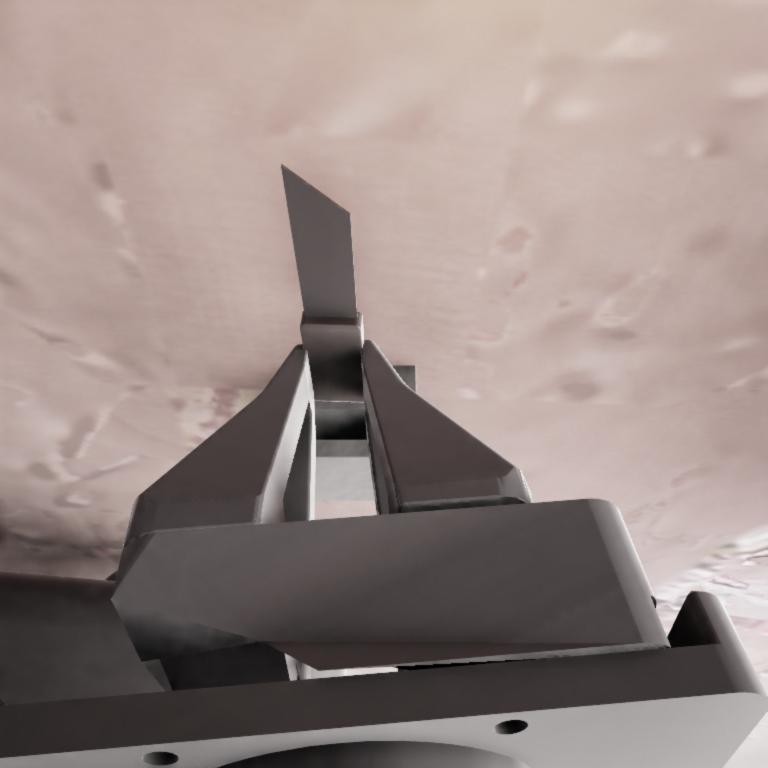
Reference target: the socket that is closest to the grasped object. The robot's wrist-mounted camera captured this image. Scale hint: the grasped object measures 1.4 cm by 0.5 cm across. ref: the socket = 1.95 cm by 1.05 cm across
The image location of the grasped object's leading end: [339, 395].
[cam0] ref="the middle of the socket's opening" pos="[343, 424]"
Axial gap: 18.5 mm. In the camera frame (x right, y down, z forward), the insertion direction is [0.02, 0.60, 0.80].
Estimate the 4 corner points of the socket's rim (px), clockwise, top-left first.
[311, 409], [378, 408], [377, 439], [308, 439]
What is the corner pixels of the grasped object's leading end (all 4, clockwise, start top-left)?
[314, 386], [367, 388], [365, 403], [312, 402]
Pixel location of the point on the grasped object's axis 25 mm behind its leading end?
[332, 331]
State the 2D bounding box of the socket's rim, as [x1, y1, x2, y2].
[308, 408, 378, 439]
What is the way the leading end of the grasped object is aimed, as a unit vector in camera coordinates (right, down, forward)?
[0.02, 0.60, 0.80]
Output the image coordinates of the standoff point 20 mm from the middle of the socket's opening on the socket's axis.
[338, 381]
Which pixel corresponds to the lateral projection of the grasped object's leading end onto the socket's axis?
[339, 385]
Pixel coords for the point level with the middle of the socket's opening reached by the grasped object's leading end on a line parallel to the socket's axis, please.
[344, 433]
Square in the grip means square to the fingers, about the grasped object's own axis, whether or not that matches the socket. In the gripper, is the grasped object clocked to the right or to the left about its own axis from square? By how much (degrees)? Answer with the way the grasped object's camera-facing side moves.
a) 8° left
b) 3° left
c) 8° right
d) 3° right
a
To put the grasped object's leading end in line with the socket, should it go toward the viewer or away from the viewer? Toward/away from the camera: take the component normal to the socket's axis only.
Away
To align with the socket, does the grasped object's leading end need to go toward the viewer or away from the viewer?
Away
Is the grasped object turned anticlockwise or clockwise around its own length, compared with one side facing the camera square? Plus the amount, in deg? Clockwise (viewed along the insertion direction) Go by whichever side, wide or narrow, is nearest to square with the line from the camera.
11° clockwise
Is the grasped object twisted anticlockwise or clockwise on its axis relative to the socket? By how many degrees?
2° clockwise
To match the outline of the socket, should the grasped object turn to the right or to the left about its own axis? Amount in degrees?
2° right
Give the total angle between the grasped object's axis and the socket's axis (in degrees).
0
